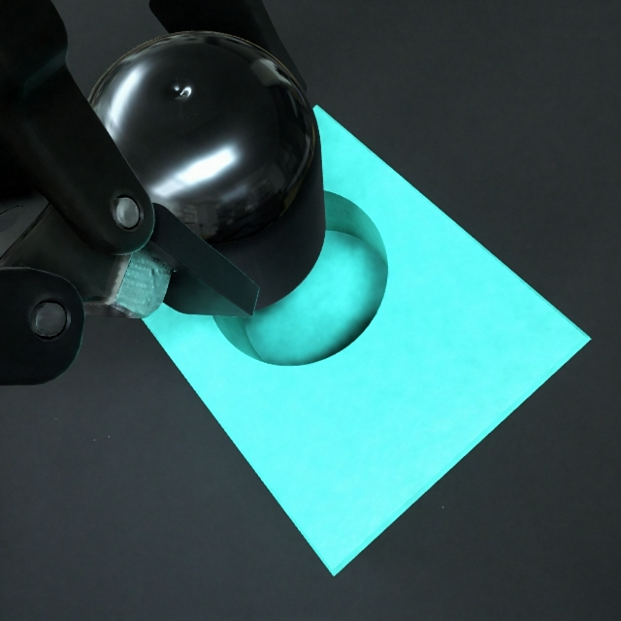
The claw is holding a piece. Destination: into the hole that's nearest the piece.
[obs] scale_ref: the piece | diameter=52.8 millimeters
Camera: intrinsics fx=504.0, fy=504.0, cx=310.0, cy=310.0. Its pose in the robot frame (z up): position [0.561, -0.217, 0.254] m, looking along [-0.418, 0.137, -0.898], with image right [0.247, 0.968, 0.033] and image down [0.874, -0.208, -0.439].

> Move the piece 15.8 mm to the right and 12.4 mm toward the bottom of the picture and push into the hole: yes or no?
No. Swing the piece's tail end 11° to the left and 3° toward the bottom of the picture, pivoting on its leading end. Then make that move, and slide it straight in.

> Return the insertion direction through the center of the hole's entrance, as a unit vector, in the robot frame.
[-0.10, 0.30, -0.95]

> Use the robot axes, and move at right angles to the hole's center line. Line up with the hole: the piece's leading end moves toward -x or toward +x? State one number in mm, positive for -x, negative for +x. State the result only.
-16.3

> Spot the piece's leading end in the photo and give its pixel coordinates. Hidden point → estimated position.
[232, 226]

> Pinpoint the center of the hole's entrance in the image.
[293, 273]

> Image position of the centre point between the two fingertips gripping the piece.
[256, 203]

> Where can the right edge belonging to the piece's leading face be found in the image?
[325, 225]

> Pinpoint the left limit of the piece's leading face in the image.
[141, 227]

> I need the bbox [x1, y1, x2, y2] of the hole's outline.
[207, 188, 387, 366]

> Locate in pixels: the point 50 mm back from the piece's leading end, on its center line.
[182, 100]

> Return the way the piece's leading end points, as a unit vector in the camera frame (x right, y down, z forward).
[0.05, 0.32, 0.95]

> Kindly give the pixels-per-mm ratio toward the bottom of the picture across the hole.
3.3

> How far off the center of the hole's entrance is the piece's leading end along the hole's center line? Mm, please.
8.0 mm

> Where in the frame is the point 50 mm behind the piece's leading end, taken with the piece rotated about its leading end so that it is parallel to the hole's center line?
[134, 117]

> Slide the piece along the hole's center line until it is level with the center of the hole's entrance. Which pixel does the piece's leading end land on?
[242, 238]

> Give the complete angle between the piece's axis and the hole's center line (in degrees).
11°
